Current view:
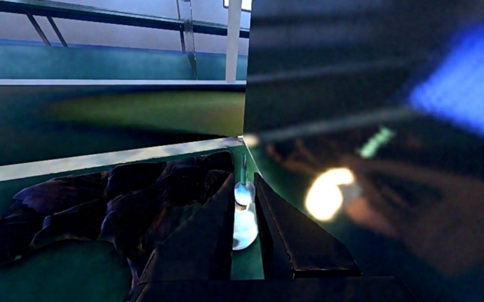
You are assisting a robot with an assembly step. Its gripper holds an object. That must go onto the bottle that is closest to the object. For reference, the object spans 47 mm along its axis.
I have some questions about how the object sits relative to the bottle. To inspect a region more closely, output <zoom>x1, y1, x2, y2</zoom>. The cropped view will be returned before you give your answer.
<zoom>180, 150, 280, 250</zoom>
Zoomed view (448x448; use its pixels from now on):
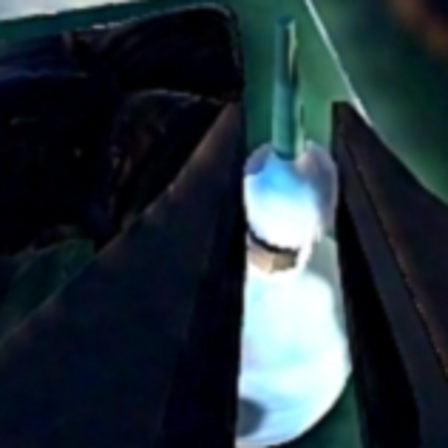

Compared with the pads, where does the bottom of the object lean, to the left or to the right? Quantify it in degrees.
1 deg right

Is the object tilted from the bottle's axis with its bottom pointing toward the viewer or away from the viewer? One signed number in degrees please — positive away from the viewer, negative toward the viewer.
+3

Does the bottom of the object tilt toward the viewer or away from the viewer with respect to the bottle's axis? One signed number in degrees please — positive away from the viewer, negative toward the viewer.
+3

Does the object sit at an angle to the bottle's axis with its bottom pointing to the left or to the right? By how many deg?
8 deg right

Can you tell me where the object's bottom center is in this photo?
(291, 206)

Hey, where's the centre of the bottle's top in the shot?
(277, 221)

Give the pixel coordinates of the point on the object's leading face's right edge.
(337, 215)

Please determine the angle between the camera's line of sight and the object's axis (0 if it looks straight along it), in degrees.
29

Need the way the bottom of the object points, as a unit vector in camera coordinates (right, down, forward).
[0.03, 0.72, 0.69]

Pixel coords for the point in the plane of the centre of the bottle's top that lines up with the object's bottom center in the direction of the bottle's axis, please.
(287, 222)

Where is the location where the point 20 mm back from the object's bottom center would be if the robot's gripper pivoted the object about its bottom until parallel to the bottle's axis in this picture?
(308, 139)

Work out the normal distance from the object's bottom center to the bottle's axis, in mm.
1.7
